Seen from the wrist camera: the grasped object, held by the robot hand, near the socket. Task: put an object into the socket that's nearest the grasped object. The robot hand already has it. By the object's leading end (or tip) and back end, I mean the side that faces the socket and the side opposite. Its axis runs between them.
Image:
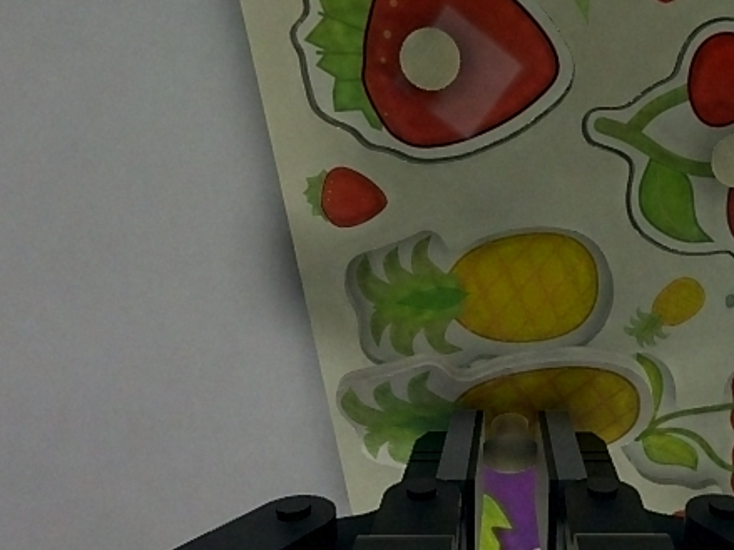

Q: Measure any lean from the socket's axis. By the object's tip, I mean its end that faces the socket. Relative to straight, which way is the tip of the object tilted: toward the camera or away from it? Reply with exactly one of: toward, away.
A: toward

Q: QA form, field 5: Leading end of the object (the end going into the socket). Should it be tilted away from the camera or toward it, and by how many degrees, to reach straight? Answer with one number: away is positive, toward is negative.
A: 23°

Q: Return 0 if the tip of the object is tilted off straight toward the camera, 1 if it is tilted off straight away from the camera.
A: 0

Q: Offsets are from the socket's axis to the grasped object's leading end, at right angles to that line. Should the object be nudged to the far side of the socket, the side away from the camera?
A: No

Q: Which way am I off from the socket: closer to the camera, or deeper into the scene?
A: Deeper into the scene.

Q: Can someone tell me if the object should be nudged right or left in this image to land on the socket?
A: It should be nudged left.
